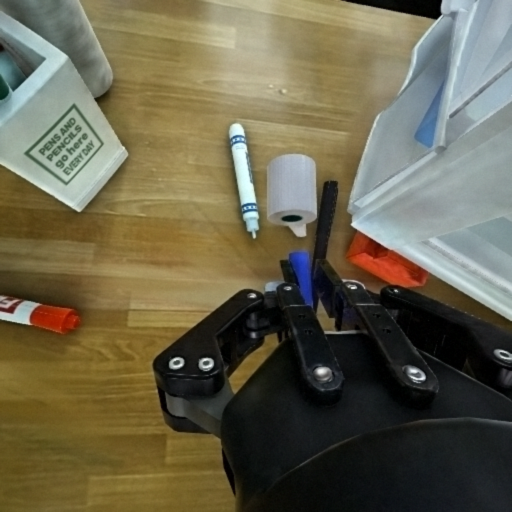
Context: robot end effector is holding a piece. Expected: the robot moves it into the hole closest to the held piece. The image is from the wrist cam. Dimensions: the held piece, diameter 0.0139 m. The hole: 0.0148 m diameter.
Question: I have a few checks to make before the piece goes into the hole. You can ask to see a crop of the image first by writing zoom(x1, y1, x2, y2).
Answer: zoom(220, 200, 360, 340)
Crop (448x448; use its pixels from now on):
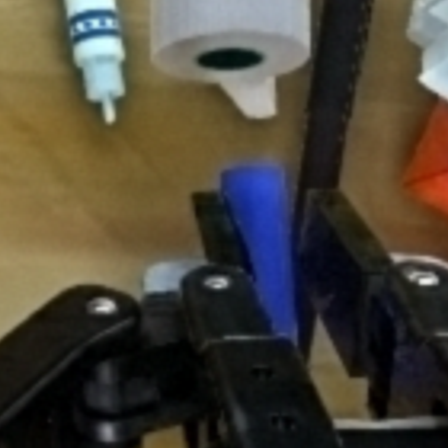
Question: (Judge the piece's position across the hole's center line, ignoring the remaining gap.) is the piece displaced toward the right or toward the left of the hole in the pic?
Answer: toward the right
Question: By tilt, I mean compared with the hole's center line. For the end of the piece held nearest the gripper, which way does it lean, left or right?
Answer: right
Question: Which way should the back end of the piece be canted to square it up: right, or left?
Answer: It should be canted left.
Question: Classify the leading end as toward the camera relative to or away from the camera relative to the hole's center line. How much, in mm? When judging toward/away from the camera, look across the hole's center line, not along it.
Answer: Unclear from this view: somewhere between 15.0 mm toward and 5.0 mm toward. A closer look or another angle would help.
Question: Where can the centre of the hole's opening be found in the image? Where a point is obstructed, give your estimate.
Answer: [229, 59]
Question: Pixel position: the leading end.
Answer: [250, 171]
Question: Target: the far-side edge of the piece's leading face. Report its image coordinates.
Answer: [250, 177]
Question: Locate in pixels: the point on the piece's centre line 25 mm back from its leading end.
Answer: [259, 287]
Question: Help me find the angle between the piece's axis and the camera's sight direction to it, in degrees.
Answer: 78.7°
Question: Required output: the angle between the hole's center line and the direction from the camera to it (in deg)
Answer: 71.7°
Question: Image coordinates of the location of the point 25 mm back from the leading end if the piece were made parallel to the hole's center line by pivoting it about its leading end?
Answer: [253, 288]
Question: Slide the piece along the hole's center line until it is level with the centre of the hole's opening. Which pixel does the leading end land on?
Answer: [248, 49]
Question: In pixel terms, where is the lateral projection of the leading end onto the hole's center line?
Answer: [231, 176]
